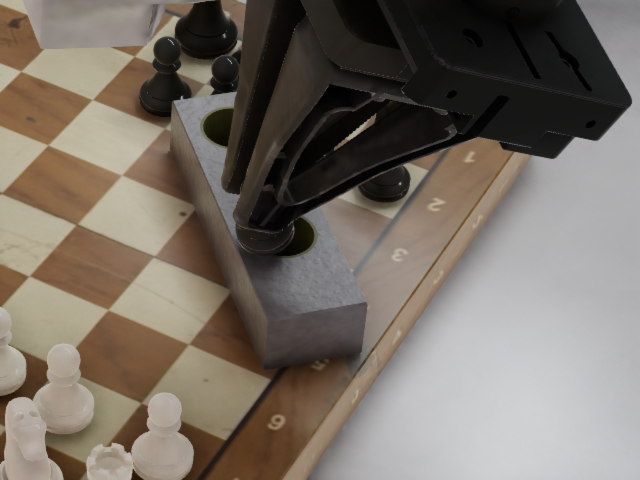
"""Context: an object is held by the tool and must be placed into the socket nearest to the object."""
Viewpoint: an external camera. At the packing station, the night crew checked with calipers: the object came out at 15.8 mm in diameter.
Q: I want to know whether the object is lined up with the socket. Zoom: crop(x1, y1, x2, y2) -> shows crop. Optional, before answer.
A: crop(170, 160, 370, 360)
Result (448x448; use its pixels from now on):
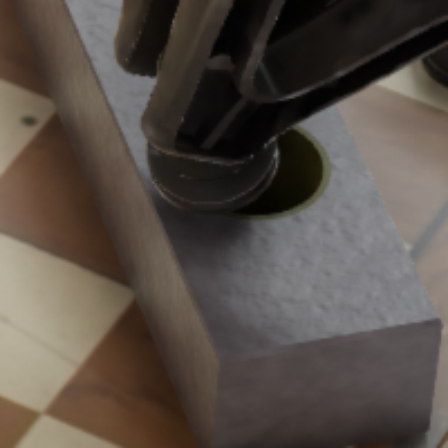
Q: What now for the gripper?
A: Swing the object's rear end 10 degrees right and 15 degrees farther from the camera, pivoting on its leading end. Move the object 4.5 mm right and 5.2 mm farther from the camera. Then guide it straight in.
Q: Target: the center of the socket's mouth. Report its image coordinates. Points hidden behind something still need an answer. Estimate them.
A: [251, 165]
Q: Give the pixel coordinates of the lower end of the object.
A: [214, 161]
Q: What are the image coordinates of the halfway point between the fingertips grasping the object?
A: [169, 101]
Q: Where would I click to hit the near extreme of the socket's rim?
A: [247, 215]
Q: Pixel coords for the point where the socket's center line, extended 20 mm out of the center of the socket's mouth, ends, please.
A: [263, 43]
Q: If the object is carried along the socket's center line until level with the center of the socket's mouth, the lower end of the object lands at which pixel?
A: [212, 191]
